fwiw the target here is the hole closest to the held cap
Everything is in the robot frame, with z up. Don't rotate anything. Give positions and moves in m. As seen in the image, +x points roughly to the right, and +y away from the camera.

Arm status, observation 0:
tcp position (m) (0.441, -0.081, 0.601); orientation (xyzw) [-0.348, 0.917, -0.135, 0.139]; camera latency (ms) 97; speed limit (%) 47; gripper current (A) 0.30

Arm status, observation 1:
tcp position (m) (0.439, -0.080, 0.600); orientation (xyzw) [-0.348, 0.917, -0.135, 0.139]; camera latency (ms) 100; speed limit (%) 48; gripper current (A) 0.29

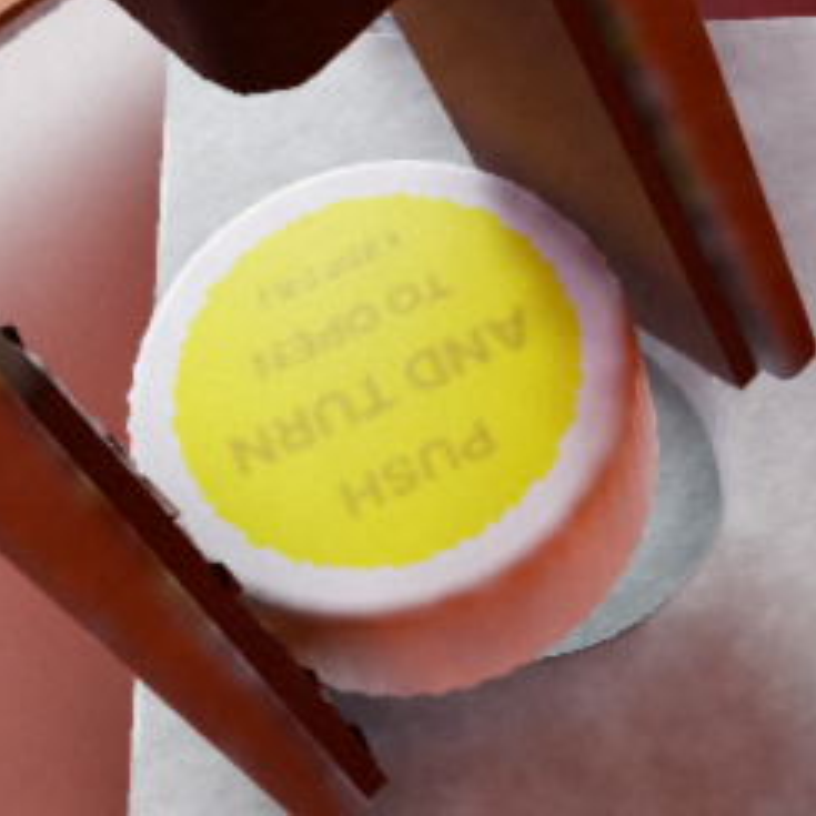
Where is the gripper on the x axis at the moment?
0.439
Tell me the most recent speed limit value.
48%
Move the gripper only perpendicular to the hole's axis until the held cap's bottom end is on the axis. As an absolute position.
(0.446, -0.069, 0.600)
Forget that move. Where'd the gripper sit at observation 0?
(0.441, -0.081, 0.601)
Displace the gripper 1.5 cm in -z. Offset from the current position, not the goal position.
(0.000, 0.000, -0.015)
